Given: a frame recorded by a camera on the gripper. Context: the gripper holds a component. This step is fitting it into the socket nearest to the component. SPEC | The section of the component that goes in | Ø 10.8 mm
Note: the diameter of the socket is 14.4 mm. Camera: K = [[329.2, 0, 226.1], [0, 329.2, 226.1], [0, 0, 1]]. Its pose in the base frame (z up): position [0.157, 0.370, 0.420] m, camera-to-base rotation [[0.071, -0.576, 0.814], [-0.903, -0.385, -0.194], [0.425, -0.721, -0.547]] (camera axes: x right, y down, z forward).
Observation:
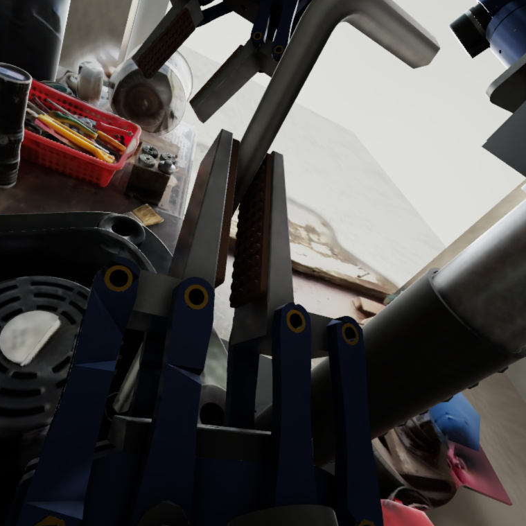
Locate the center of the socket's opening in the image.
[118, 408]
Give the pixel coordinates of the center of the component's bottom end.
[120, 407]
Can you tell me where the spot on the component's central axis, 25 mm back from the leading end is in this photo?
[131, 384]
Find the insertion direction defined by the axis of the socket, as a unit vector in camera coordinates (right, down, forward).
[-0.42, 0.72, 0.55]
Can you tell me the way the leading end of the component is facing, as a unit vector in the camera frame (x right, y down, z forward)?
[-0.42, 0.77, 0.48]
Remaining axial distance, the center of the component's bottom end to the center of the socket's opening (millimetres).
2.9 mm
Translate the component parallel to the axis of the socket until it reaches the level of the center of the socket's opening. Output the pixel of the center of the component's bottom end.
[118, 409]
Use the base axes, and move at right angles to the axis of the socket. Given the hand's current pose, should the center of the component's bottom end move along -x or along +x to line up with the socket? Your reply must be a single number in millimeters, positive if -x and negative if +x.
-0.3
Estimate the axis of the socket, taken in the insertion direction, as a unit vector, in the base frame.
[0.00, 0.00, -1.00]
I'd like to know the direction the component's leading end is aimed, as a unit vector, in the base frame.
[-0.09, -0.01, -1.00]
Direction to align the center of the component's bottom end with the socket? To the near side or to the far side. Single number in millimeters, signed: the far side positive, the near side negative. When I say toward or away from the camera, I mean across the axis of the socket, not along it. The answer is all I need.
0.2
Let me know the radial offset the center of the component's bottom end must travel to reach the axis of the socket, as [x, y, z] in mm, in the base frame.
[0.3, 0.3, 0.0]
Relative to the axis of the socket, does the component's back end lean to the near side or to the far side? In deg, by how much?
5° to the far side
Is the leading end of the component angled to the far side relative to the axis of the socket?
No
